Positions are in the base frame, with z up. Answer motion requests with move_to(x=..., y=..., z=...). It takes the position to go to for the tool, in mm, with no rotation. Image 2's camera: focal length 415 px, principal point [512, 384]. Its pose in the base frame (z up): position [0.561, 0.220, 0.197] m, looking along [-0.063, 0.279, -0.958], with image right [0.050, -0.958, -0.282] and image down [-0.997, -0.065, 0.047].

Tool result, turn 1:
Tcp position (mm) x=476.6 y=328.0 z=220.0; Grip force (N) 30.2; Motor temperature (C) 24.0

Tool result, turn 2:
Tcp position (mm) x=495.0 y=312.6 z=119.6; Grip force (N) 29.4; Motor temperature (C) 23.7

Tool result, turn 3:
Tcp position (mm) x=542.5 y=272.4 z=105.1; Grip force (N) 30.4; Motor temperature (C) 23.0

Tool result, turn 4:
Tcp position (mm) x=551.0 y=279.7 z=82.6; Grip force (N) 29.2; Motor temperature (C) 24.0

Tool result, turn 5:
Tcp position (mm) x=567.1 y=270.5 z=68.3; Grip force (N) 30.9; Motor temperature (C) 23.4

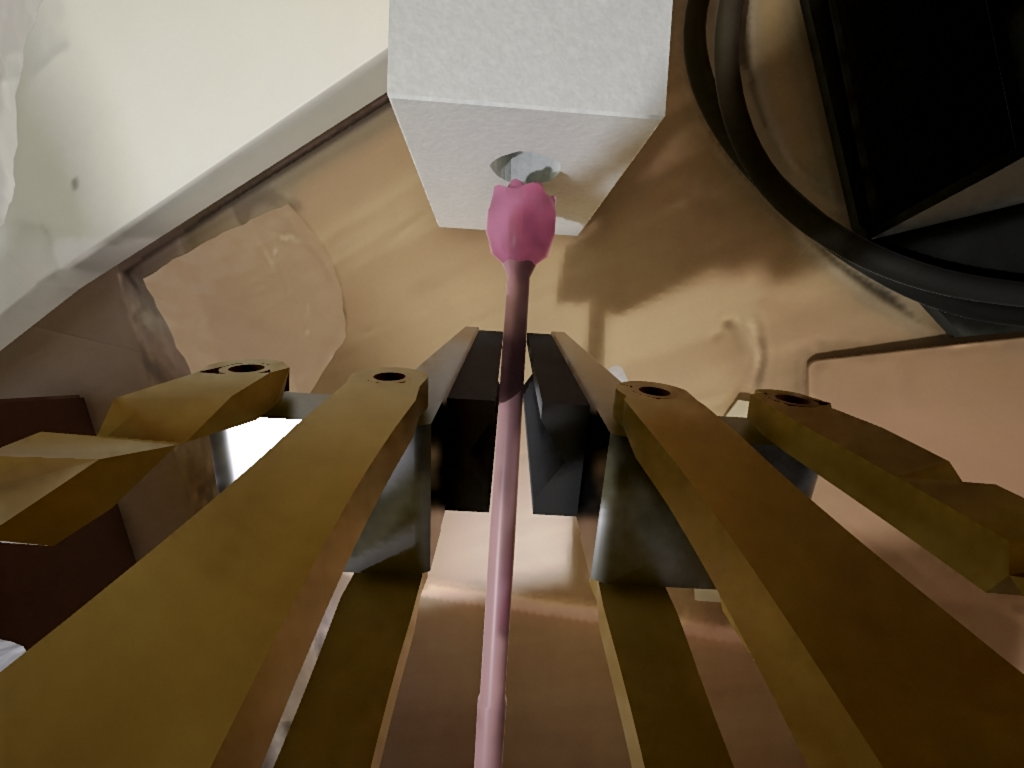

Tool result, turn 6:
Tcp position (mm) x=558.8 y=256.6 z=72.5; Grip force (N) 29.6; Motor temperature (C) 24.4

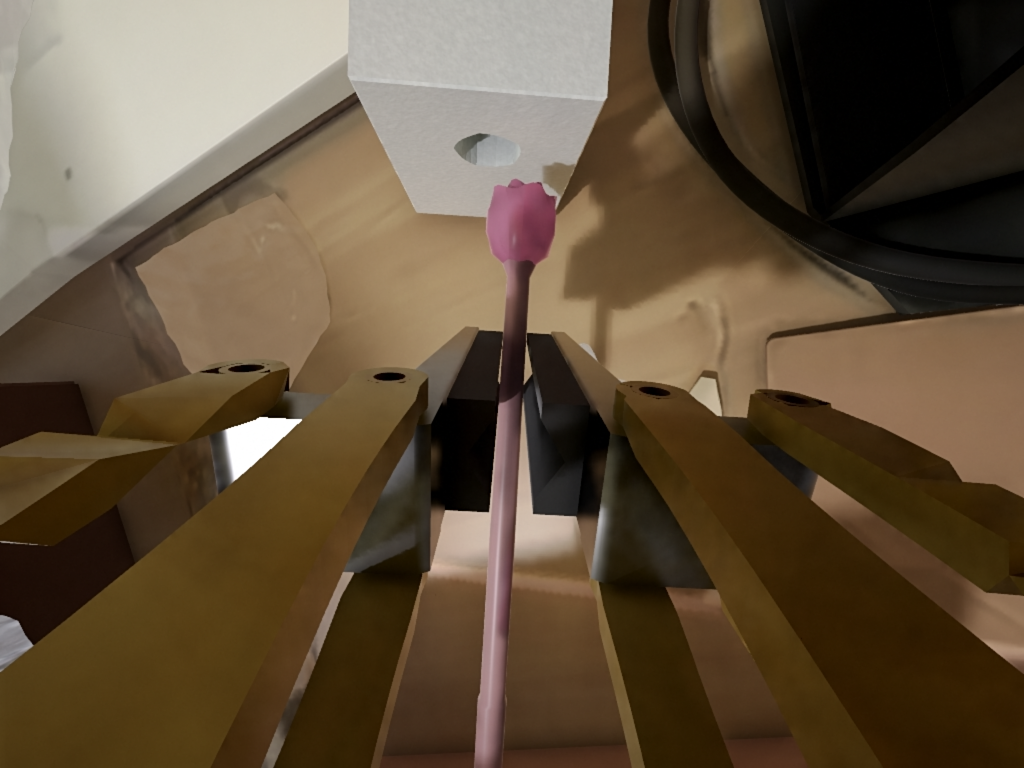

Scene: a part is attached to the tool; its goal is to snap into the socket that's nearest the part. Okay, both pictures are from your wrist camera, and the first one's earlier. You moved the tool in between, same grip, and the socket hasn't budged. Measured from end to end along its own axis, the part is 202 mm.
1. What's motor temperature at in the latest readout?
24.4 C

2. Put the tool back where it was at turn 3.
move_to(x=542.5, y=272.4, z=105.1)
